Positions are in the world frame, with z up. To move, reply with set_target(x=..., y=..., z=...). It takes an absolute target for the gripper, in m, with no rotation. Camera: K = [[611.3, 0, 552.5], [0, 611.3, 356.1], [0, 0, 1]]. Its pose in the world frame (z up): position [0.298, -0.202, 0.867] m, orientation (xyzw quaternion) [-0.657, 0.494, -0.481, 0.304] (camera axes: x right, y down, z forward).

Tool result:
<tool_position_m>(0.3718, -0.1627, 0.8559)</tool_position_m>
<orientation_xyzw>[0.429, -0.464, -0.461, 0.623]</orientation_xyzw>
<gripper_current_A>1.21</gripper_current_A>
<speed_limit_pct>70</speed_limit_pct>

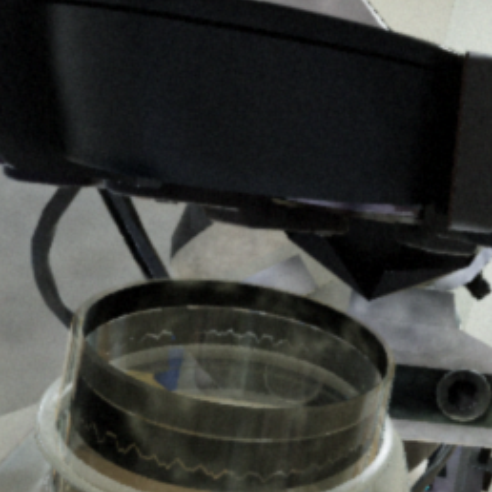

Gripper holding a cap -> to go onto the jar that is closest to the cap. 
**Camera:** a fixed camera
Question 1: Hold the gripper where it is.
set_target(x=0.3718, y=-0.1627, z=0.8559)
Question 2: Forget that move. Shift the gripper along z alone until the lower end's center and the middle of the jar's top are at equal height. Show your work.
Now at (0.3718, -0.1627, 0.8559)
Move by (0.0000, 0.0000, -0.0290)
x: 0.3718 + 0.0000 = 0.3718
y: -0.1627 + 0.0000 = -0.1627
z: 0.8559 - 0.0290 = 0.8269
Answer: set_target(x=0.3718, y=-0.1627, z=0.8269)
